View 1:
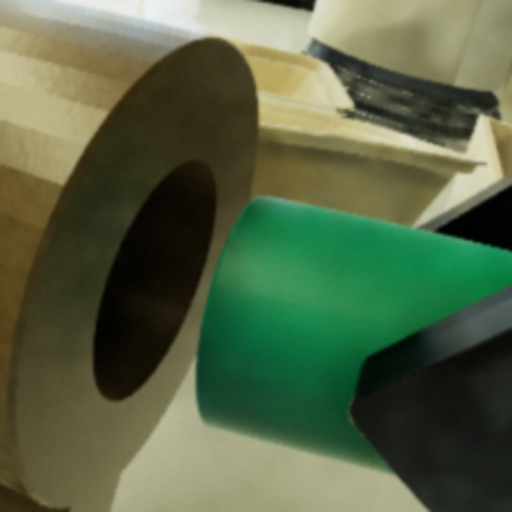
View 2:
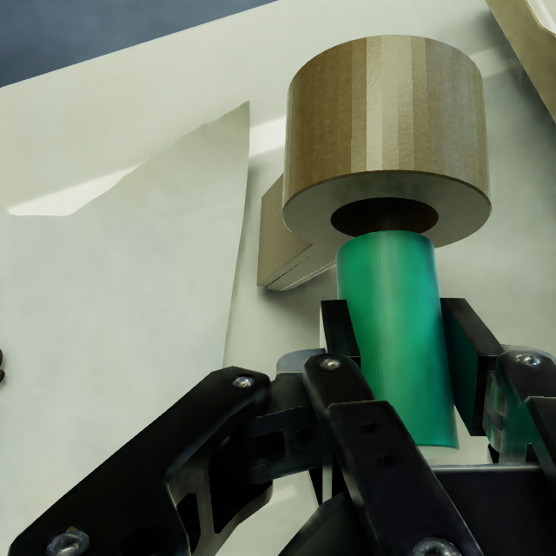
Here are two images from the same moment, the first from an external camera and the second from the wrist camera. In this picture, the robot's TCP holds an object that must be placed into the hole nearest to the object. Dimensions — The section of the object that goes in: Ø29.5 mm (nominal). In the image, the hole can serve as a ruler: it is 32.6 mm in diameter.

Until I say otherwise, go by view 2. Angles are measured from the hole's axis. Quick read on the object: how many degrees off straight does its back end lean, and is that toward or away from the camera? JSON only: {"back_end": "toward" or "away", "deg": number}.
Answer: {"back_end": "toward", "deg": 6.0}
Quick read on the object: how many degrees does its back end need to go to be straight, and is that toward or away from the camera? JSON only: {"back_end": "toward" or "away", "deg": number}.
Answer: {"back_end": "away", "deg": 6.0}
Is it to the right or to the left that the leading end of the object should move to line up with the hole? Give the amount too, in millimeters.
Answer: 0.0 mm
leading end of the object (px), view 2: (384, 253)
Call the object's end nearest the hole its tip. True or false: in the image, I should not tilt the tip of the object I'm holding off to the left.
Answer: True
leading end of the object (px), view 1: (236, 311)
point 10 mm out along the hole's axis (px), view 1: (231, 310)
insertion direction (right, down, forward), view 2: [0.04, -0.95, 0.30]
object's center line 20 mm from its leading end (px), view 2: (390, 315)
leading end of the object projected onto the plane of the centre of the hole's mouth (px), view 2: (383, 220)
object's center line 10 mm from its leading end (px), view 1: (314, 330)
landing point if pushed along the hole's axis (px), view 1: (160, 282)
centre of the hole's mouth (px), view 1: (160, 282)
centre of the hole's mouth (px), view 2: (383, 220)
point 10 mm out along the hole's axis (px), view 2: (384, 250)
